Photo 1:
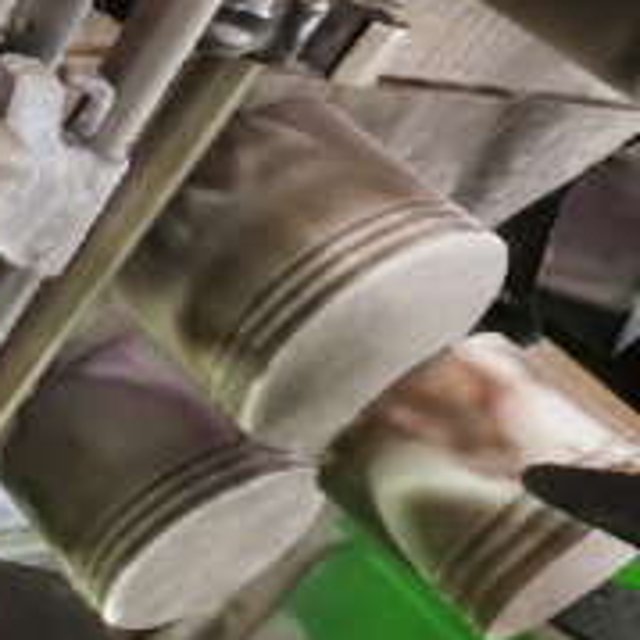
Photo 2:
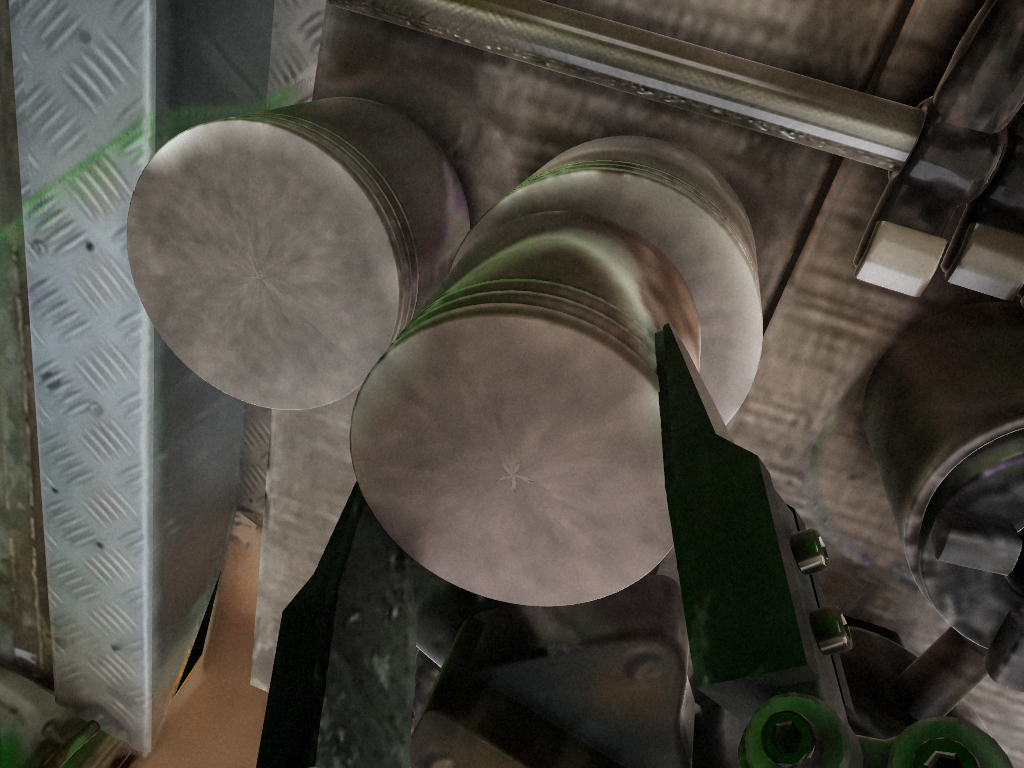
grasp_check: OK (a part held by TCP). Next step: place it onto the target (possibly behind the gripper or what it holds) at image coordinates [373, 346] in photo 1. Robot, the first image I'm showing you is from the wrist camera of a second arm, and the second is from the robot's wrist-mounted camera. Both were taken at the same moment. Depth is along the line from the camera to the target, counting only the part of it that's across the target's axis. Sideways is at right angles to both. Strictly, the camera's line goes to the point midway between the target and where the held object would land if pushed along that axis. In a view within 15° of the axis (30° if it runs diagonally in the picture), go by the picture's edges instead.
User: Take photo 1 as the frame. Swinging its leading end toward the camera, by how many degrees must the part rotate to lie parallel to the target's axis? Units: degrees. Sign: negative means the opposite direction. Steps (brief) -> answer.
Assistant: If it were straight, the part would be seen about 71° from end-on
It's seen about 74° from end-on
Its rear end leans 74 - 71 = 3° away from the camera, so its leading end points toward the camera
=> -3

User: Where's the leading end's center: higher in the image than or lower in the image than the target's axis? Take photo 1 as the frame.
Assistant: Lower

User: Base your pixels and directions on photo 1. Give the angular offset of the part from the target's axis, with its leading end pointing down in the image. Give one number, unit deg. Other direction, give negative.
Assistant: 4

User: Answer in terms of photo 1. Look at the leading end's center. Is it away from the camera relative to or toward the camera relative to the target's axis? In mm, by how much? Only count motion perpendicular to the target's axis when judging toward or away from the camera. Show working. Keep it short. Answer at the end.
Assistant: Photo 1: leading end at (407, 414), target at (373, 346)
Photo 2: leading end at (566, 338), target at (594, 334)
Let g be the gap along the axis, d the offset away from photo 1's camera, and s the offset downward in photo 1
s ≈ 6.5 mm
In photo 1 it looks 17.9 mm out along the axis: 0.93 g + 0.36 d = 17.9
In photo 2 it looks 3.0 mm out along the axis: 0.37 g + 0.88 d - 0.31 s = 3.0
Solving: g = 20.4 mm, d = -2.9 mm
=> Toward, 2.9 mm

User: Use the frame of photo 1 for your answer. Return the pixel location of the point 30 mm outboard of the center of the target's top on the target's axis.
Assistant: (462, 427)

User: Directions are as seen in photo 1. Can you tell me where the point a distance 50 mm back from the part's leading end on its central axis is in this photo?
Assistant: (582, 559)

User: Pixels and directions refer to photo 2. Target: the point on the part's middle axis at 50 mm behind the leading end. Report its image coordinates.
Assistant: (515, 468)

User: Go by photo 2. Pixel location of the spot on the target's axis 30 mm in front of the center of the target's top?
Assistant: (572, 384)

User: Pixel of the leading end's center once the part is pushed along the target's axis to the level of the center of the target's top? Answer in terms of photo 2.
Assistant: (582, 308)

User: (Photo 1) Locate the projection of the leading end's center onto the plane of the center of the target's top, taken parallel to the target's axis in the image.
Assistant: (349, 360)

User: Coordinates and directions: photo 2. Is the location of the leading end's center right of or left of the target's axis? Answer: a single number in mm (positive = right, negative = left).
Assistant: -5.3

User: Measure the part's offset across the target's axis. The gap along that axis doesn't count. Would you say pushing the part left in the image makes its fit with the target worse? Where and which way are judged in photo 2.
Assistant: Yes
